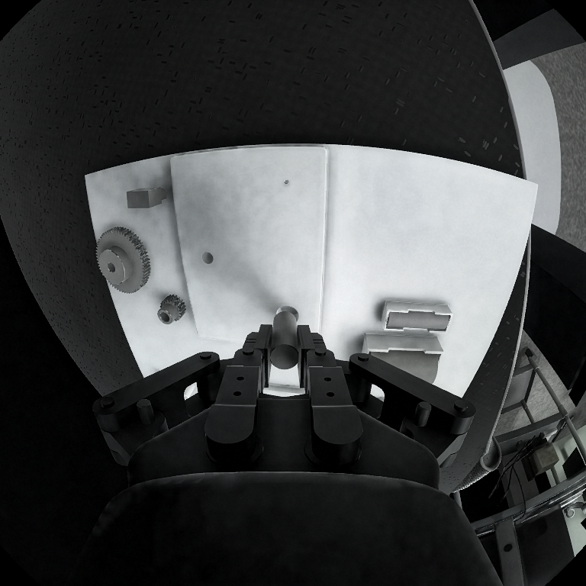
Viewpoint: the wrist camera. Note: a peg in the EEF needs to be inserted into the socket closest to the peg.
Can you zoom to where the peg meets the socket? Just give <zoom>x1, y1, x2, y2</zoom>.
<zoom>210, 280, 330, 400</zoom>
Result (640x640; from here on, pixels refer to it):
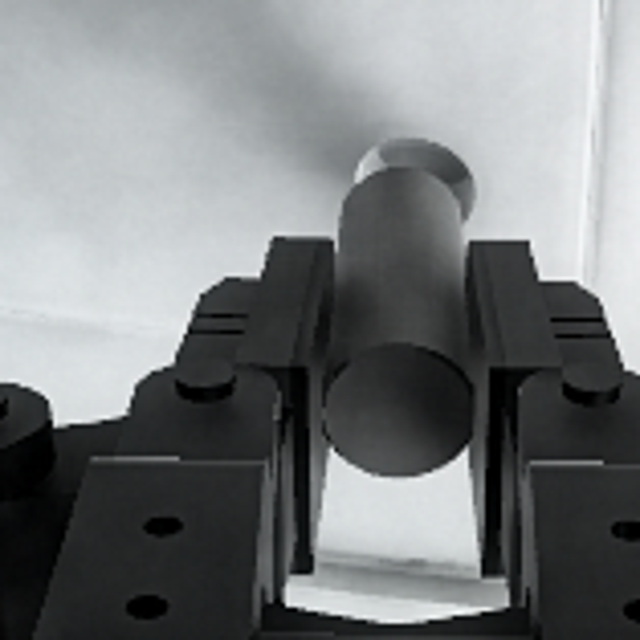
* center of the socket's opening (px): [414, 190]
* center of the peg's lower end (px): [400, 222]
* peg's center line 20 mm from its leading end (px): [400, 288]
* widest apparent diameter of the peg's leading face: 122 px
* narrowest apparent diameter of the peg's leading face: 111 px
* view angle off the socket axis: 34.7 deg
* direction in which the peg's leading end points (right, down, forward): [-0.02, -0.30, 0.95]
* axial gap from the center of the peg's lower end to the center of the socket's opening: 12.0 mm
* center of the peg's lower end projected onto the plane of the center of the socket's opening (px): [415, 173]
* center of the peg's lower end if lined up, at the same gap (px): [400, 239]
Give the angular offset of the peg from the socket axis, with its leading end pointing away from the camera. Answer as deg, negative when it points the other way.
13.4
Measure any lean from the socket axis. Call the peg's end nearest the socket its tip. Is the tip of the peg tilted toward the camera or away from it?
away
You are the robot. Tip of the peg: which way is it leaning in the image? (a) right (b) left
b
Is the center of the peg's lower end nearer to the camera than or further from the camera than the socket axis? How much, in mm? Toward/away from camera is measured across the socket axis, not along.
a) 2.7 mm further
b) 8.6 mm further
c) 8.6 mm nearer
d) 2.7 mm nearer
d
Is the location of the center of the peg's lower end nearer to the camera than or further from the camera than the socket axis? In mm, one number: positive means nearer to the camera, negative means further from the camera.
2.7
